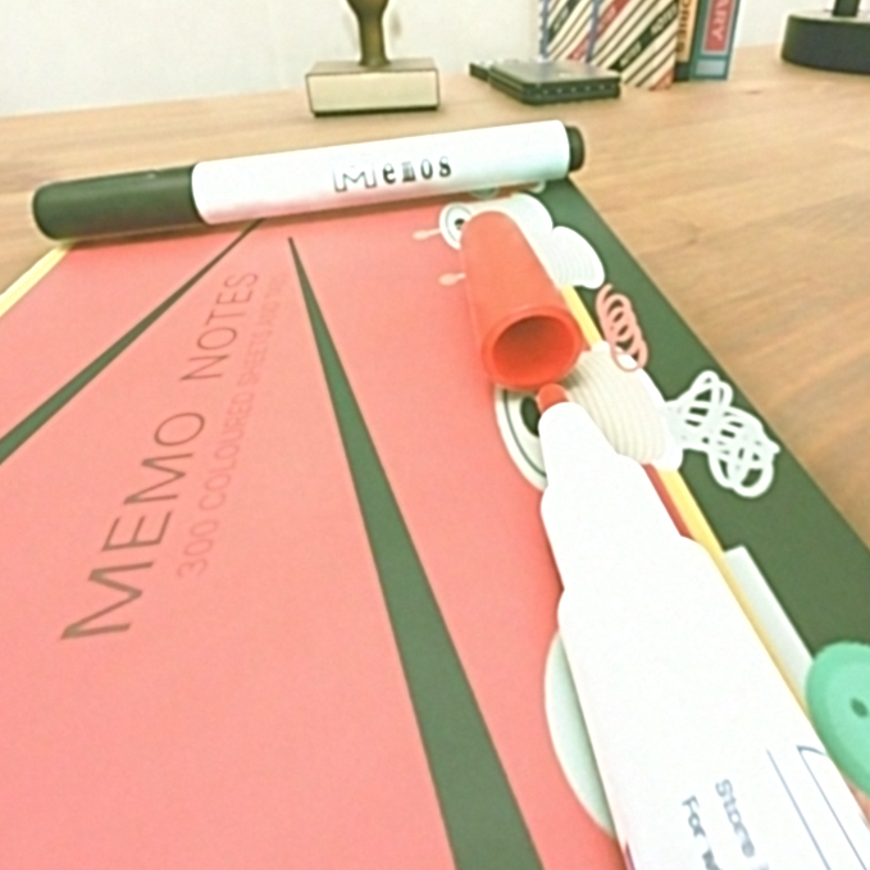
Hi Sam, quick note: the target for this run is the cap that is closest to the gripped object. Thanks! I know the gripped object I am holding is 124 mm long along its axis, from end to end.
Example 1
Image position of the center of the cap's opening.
[533, 350]
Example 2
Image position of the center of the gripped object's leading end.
[550, 393]
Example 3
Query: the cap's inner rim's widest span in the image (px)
86 px
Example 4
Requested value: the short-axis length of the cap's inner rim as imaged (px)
66 px
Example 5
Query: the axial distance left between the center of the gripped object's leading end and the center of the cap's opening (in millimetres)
5.1 mm
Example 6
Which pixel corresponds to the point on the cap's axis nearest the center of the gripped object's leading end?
[542, 374]
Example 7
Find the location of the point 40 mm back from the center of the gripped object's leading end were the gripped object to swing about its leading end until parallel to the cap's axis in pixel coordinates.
[687, 751]
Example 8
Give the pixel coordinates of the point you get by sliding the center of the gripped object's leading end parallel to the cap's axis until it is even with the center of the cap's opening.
[540, 369]
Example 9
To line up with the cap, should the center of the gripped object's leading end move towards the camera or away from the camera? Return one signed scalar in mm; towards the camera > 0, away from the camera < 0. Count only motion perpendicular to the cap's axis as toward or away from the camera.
3.8
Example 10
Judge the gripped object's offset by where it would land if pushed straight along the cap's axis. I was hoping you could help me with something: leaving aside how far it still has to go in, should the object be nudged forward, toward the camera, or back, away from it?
forward
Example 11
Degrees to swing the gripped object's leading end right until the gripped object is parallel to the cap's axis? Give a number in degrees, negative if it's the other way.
1
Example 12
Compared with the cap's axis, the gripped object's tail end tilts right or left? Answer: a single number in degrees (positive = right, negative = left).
1
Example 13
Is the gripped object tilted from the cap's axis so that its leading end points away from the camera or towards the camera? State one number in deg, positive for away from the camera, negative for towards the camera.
3
